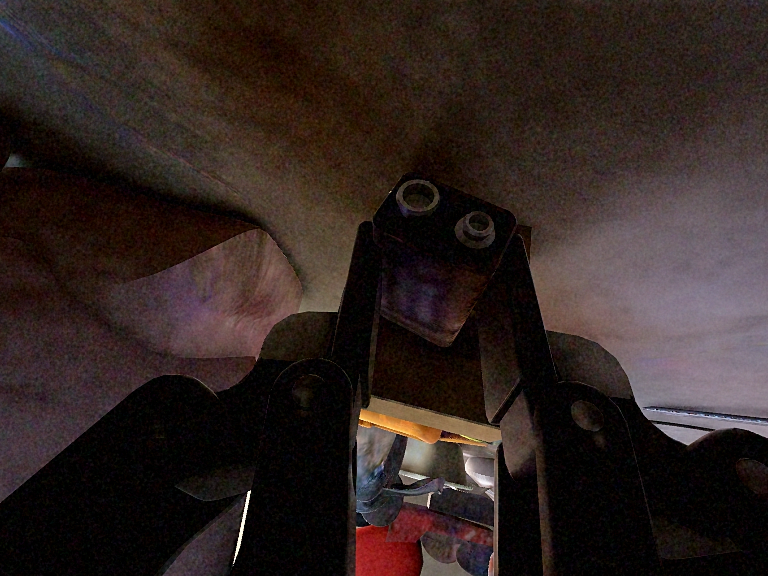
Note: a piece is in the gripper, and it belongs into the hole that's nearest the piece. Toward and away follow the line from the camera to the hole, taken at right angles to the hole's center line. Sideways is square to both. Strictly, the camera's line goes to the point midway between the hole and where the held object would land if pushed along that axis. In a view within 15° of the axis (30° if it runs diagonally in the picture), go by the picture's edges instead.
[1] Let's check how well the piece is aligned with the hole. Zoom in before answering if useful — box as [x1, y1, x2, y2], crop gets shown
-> [230, 80, 560, 410]
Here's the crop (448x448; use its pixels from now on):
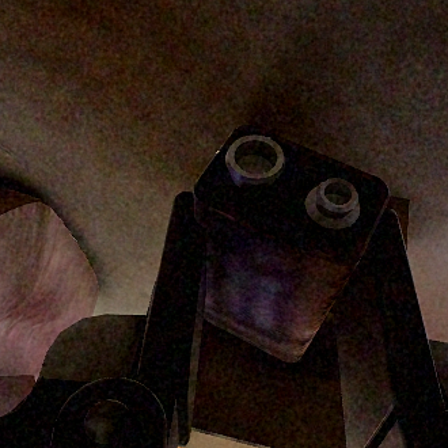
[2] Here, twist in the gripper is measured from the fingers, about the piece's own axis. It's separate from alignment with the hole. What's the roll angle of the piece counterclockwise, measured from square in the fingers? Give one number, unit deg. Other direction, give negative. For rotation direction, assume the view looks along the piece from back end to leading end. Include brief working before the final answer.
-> Across its leading end, its midline runs from [209, 285] to [311, 337]
Square in the fingers, that would run from [202, 305] to [316, 315]
So it's rolled about 24° clockwise
Answer: -24
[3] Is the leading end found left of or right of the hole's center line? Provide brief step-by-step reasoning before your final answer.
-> Leading end at [259, 310], hole at [315, 341]
Gap along the axis ≈ 13.9 mm
Pushed straight in, it lands at [253, 332]
Its miss has a component of 60.3 px left
Scale that way ≈ 4.01 px/mm
Offset = 60.3 / 4.01 = 15.0 mm
Answer: Left
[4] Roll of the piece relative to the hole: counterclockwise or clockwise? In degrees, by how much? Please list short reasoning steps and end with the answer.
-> Across its leading end, its midline runs from [209, 285] to [311, 337]
Matched to the hole, that would run from [204, 297] to [315, 323]
So it's rolled about 15° clockwise
Answer: Clockwise, 15 degrees
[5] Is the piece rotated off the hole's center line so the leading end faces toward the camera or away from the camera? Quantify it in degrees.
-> Away, 1 degree
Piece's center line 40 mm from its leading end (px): [287, 207]
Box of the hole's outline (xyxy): [255, 298, 372, 389]
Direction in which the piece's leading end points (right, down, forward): [-0.01, 0.45, 0.89]
